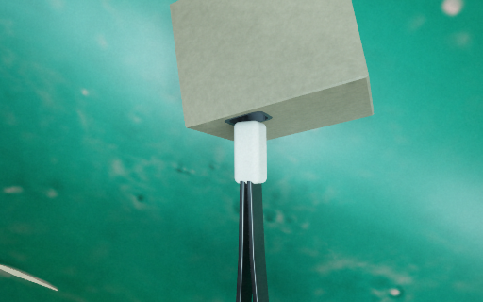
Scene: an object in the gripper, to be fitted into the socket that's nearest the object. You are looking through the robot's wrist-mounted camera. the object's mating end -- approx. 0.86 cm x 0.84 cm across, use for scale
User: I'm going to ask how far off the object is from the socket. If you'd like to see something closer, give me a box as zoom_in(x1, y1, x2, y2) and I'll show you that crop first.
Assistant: zoom_in(180, 80, 330, 230)
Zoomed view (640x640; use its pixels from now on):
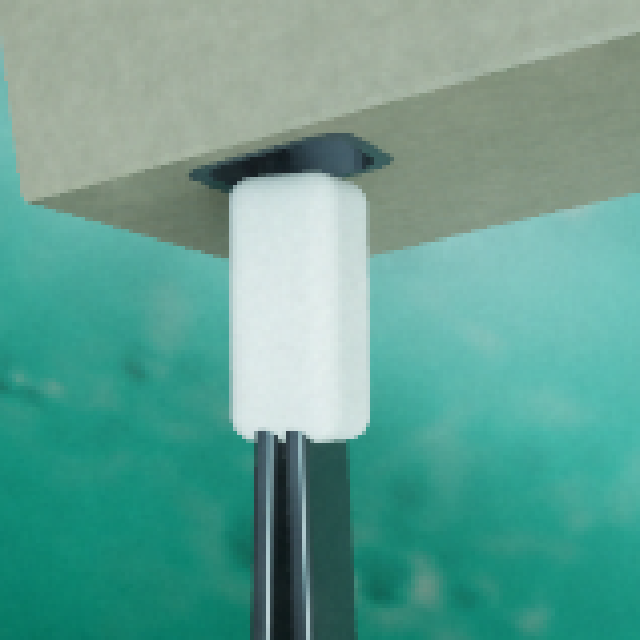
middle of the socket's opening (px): [293, 168]
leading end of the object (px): [299, 179]
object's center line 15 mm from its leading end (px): [301, 384]
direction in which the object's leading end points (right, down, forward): [-0.01, -1.00, 0.07]
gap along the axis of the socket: 0.9 mm
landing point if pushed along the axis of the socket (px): [297, 166]
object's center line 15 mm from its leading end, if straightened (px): [332, 380]

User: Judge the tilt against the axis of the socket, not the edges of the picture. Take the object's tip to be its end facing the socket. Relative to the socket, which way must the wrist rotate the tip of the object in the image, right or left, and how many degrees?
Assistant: Left, 8 degrees

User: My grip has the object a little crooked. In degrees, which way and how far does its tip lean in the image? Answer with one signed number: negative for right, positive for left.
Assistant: -8°

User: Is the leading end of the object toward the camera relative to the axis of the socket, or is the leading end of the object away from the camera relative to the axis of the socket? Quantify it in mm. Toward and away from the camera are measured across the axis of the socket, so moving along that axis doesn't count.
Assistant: toward, 0.1 mm

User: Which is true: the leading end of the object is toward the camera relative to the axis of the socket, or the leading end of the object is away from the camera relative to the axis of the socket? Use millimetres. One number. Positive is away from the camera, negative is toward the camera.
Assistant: -0.1

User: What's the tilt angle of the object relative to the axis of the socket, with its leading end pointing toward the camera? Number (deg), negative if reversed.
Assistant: 5

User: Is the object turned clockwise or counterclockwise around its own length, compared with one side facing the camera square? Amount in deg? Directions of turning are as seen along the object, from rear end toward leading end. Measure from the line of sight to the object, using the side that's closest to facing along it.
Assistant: counterclockwise, 24°
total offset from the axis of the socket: 0.3 mm
